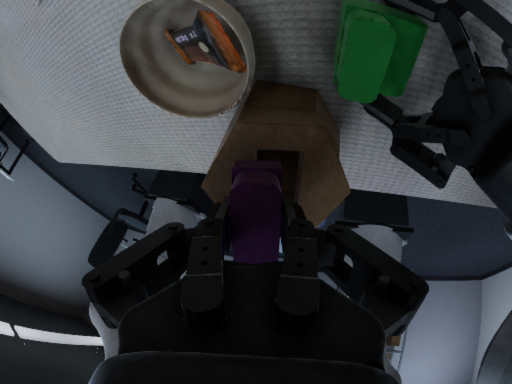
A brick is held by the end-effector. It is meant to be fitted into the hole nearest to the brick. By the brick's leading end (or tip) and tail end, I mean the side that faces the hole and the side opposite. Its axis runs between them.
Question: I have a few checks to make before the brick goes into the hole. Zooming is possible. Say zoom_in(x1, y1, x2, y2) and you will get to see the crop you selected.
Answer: zoom_in(190, 90, 350, 250)
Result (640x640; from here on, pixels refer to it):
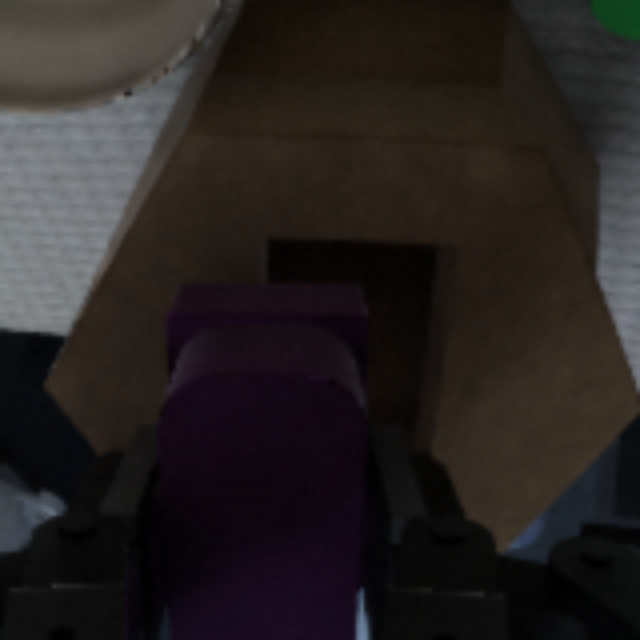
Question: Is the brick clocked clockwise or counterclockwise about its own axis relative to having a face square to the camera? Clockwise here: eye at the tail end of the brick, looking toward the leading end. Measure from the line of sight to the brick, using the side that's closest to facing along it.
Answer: Counterclockwise
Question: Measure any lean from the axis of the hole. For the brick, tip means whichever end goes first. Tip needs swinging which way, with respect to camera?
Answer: Toward the camera.
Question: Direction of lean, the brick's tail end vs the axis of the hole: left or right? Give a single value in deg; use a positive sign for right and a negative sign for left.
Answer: +1
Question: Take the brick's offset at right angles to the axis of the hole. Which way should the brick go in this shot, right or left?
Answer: It should go right.
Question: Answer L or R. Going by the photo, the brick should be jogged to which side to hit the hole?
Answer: R
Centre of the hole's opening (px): [349, 398]
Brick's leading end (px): [269, 450]
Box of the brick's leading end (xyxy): [178, 282, 361, 593]
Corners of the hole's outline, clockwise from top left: [260, 237], [459, 245], [420, 528], [258, 523]
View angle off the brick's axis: 26°
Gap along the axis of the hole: 17.3 mm
